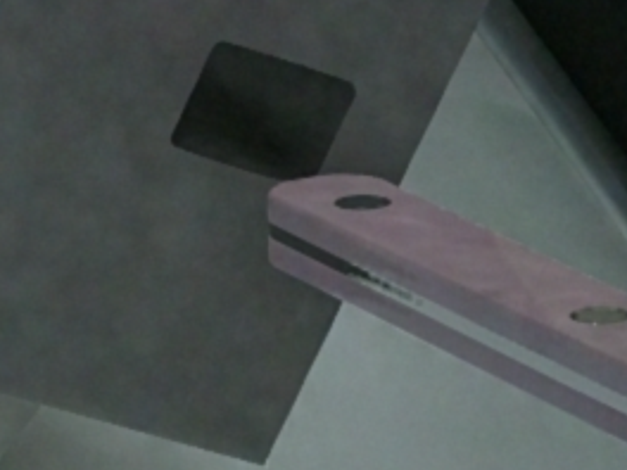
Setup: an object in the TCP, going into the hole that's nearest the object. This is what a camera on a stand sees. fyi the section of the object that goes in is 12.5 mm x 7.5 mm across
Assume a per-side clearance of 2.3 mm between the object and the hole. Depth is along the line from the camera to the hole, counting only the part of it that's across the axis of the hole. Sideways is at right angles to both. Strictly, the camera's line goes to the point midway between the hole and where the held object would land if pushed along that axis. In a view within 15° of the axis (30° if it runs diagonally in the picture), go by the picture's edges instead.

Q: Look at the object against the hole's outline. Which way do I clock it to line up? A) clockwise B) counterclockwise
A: A

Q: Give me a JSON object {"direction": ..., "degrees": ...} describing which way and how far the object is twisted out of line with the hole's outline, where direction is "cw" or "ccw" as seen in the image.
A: {"direction": "ccw", "degrees": 23}

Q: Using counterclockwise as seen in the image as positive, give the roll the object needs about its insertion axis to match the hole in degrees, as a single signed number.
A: -23

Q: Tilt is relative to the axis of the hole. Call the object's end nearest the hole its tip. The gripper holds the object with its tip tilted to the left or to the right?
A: The tip is tilted to the left.

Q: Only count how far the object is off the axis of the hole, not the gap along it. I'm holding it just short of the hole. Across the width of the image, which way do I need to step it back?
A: To the right.

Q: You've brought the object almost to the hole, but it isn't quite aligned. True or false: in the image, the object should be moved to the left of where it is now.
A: False

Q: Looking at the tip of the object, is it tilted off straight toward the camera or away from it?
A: Away

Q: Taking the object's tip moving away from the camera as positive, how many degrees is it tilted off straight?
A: 5°

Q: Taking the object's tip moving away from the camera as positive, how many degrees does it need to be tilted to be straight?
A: -5°

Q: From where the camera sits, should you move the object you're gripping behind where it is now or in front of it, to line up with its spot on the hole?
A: In front
